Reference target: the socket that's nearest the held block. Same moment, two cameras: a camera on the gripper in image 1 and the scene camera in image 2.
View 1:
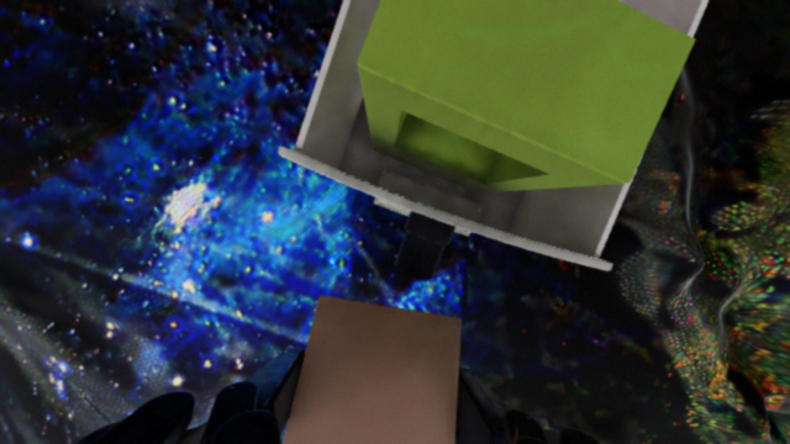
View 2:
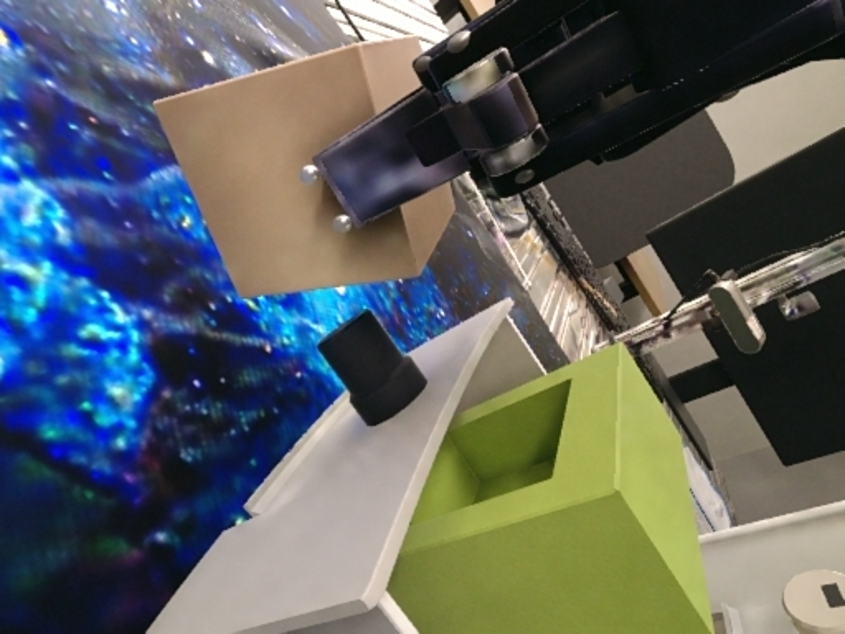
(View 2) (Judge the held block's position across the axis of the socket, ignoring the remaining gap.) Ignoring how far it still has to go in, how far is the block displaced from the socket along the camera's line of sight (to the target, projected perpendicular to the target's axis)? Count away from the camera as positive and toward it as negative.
+2.6 mm

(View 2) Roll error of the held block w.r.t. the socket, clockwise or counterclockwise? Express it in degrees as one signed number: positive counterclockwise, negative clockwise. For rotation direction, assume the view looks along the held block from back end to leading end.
3

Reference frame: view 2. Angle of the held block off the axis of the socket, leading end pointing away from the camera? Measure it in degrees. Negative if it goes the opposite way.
22

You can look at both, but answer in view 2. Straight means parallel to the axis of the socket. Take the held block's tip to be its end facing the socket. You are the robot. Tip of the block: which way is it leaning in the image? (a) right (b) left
b

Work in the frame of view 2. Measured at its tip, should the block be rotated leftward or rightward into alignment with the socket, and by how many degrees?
Rightward, 16°
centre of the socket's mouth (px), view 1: (454, 156)
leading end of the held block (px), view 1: (385, 308)
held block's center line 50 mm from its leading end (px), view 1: (367, 426)
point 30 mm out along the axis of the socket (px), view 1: (431, 213)
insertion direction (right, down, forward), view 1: [0.37, -0.93, -0.06]
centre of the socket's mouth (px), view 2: (485, 450)
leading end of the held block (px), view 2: (357, 251)
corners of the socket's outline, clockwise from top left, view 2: (444, 432), (572, 377), (552, 478), (387, 533)
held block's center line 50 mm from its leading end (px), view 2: (308, 96)
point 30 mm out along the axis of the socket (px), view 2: (439, 381)
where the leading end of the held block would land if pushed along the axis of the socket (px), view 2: (488, 445)
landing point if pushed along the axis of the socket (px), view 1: (448, 154)
